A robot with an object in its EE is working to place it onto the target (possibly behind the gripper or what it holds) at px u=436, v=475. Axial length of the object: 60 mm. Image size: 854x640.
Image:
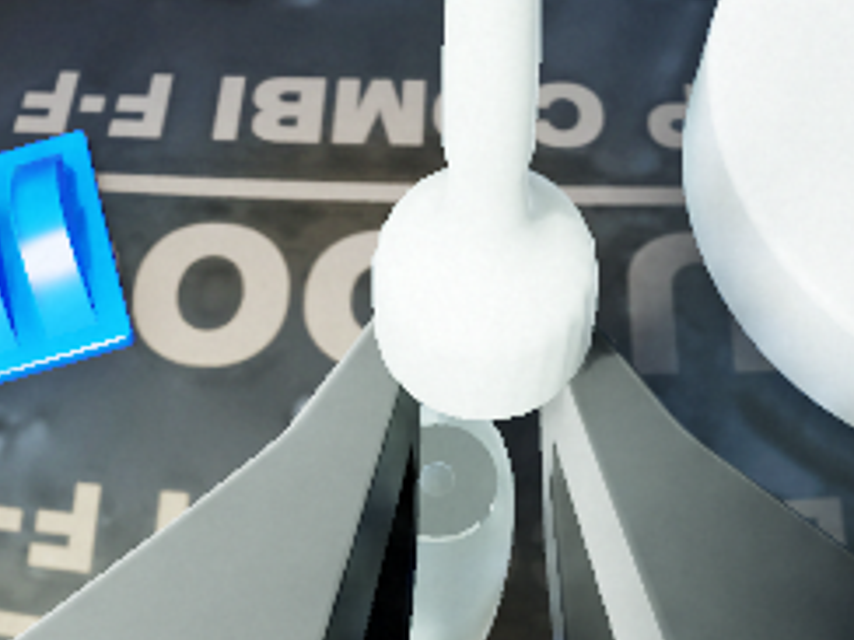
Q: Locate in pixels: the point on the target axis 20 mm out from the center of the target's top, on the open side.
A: (434, 416)
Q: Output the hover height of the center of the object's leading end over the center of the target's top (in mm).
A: 35.1 mm
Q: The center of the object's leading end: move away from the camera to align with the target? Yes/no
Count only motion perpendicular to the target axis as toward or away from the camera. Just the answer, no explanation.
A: No
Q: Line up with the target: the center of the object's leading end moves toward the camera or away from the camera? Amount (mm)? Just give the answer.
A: Toward, 3.3 mm
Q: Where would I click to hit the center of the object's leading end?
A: (483, 321)
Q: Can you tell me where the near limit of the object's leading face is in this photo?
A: (482, 422)
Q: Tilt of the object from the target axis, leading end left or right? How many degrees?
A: Right, 1°
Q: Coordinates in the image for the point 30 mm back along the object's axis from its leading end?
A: (490, 105)
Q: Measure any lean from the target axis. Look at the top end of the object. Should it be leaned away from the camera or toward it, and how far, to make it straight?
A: Toward the camera, 2 degrees
